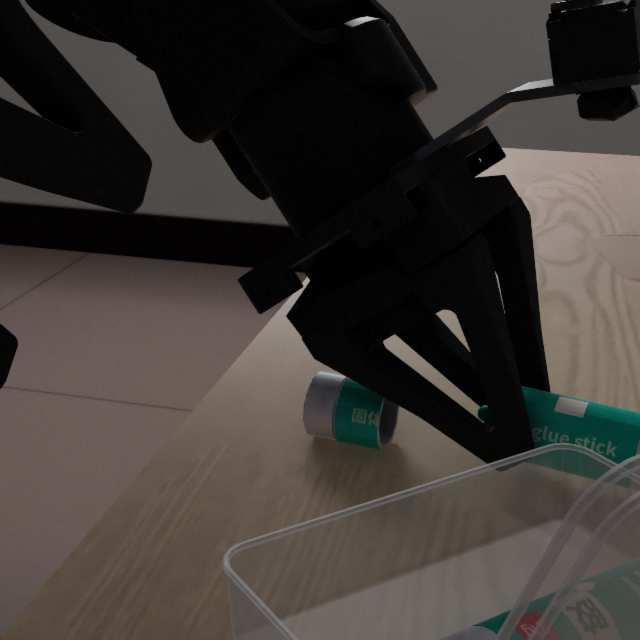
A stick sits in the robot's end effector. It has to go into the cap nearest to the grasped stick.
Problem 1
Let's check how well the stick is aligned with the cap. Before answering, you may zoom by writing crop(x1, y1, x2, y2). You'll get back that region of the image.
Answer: crop(270, 270, 630, 630)
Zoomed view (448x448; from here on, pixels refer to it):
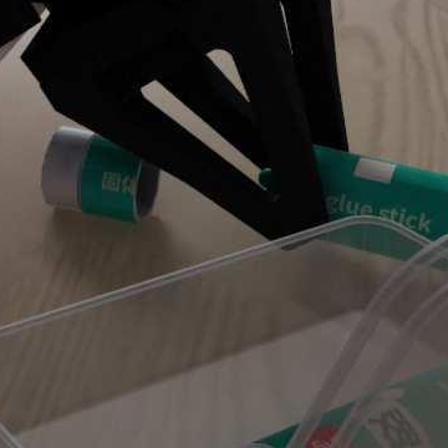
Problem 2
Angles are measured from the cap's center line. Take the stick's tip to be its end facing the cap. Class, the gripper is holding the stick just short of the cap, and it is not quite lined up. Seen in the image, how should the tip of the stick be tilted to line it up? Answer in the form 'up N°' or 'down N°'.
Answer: down 3°
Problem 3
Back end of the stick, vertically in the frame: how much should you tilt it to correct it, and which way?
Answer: 3°, up
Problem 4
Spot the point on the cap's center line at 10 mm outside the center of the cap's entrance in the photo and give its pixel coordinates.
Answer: (180, 188)
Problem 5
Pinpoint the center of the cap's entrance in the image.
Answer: (147, 182)
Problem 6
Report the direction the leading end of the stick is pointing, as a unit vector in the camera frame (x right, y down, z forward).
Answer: [-0.91, -0.19, 0.36]
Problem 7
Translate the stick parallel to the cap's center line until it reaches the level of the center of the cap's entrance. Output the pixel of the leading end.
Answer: (150, 157)
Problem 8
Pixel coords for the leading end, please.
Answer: (258, 176)
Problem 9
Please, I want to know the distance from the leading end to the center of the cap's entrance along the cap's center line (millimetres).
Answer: 32
